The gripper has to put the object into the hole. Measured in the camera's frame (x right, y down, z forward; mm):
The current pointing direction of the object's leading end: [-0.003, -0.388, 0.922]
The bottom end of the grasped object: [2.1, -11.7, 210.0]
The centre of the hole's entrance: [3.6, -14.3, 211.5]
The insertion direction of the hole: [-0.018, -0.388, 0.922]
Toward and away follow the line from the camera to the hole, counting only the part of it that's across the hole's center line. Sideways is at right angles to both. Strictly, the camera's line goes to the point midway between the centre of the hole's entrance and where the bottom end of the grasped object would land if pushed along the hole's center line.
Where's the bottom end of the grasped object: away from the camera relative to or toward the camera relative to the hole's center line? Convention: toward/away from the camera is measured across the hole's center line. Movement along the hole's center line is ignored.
away

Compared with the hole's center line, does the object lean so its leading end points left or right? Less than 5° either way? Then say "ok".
ok

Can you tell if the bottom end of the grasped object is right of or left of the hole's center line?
left
